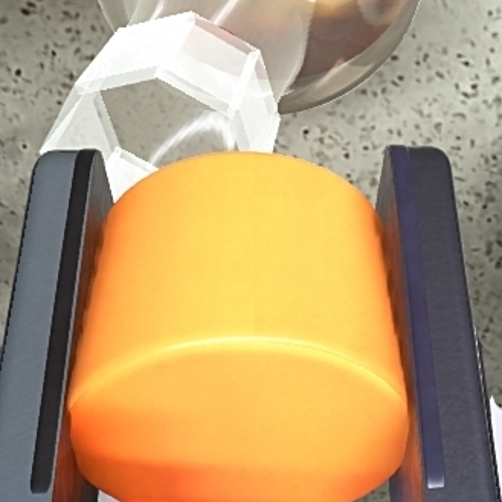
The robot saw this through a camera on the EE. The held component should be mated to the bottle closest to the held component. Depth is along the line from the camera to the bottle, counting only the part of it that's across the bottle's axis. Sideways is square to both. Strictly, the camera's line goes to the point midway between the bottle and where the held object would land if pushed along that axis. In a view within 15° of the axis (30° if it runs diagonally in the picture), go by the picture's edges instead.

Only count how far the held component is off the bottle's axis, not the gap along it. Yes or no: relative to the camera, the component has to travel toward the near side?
Yes
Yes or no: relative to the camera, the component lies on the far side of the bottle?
Yes
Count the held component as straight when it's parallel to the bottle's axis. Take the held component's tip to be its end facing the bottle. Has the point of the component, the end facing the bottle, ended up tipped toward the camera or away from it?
Toward the camera
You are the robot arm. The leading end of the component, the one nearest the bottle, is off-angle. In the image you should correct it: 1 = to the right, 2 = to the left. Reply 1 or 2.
1
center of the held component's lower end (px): (244, 250)
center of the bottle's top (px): (151, 169)
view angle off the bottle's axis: 31°
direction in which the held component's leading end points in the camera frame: [-0.04, -0.65, 0.76]
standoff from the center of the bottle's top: 7.8 mm
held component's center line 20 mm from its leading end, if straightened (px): (212, 375)
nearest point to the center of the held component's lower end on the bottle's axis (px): (134, 204)
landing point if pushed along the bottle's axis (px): (253, 213)
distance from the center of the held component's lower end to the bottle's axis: 12.7 mm
